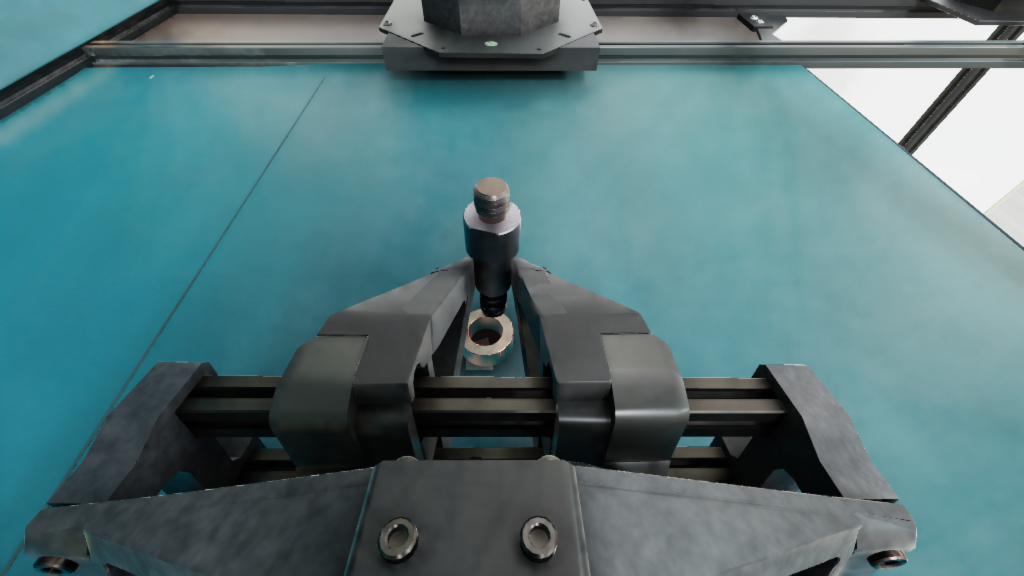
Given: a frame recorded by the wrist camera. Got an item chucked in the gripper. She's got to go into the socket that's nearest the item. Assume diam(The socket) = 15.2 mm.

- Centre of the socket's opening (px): (485, 330)

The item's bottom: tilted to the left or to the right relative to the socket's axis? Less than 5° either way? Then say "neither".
neither

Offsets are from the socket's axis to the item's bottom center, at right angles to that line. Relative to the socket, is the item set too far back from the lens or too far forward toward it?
Too far back from the lens, 7.9 mm.

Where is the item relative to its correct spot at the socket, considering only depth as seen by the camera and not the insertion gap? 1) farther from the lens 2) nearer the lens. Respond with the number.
1

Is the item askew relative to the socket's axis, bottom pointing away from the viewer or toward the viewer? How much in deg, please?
Away, 1°
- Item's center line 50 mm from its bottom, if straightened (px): (490, 224)
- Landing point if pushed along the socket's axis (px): (494, 315)
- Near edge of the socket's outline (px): (486, 345)
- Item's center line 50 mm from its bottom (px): (492, 226)
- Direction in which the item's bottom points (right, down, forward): [-0.03, 0.62, 0.78]
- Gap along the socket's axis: 5.5 mm
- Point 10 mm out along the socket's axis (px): (484, 318)
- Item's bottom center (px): (493, 308)
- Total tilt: 1°
